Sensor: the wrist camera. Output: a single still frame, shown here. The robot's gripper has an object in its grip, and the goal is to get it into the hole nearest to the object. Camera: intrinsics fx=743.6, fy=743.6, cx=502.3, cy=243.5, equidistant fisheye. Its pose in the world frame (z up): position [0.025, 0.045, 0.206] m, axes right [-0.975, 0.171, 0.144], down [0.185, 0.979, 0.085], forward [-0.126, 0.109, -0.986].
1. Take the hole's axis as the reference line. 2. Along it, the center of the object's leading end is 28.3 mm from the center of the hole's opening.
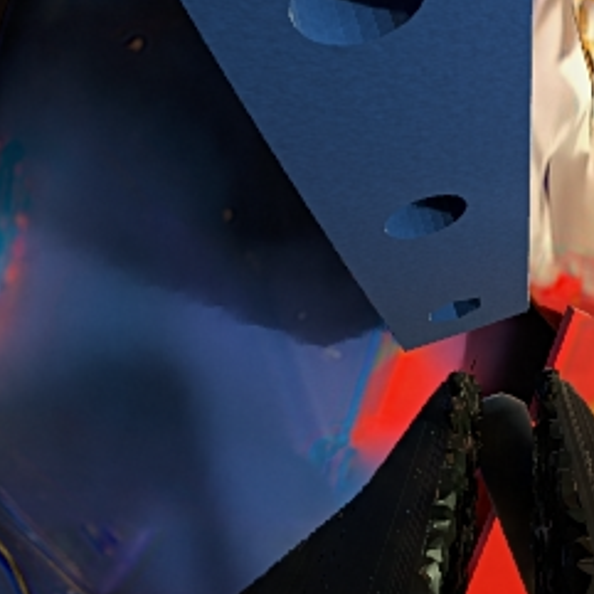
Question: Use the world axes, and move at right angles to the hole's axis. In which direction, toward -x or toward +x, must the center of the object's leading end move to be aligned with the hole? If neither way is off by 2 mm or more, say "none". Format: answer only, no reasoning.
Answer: none
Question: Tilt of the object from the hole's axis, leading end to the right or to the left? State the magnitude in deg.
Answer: left, 1°
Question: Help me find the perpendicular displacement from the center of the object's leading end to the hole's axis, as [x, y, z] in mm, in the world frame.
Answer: [0.3, -2.0, 3.8]
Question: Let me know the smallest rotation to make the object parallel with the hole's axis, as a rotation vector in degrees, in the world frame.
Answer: [15, 2, -1]
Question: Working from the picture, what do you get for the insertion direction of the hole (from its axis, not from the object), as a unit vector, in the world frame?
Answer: [0.12, -0.88, -0.46]
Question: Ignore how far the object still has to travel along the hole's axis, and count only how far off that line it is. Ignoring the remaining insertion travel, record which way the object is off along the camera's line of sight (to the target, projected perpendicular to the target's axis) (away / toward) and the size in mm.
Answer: Away, 4.3 mm
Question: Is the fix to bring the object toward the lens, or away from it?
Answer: Toward the lens, 4.3 mm.
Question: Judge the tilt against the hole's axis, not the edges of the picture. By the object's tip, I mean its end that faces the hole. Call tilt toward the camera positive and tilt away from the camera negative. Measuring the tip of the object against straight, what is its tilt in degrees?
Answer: +15°
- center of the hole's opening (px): [426, 217]
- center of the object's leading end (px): [488, 398]
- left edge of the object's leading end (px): [462, 407]
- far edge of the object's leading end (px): [487, 396]
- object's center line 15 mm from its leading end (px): [522, 493]
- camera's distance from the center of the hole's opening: 11.3 cm
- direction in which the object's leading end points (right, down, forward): [-0.34, -0.94, 0.09]
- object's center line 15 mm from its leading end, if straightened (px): [522, 496]
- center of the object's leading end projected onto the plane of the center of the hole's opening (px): [429, 228]
